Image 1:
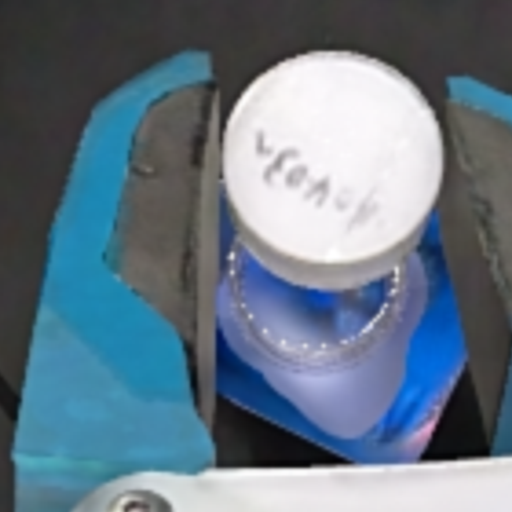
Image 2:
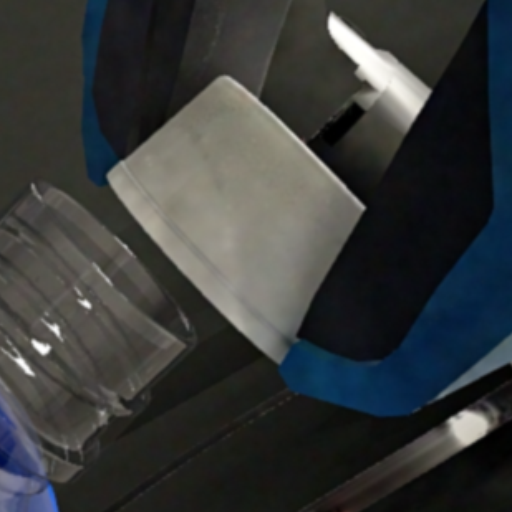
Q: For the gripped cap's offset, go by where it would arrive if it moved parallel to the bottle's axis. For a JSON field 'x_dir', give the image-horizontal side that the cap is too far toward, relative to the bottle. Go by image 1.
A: right
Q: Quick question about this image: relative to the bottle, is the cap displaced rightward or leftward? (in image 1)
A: It's displaced rightward.
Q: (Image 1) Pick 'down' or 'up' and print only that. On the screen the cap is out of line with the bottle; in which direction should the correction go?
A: down
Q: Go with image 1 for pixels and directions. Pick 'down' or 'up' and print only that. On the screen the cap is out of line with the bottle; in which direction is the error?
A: up
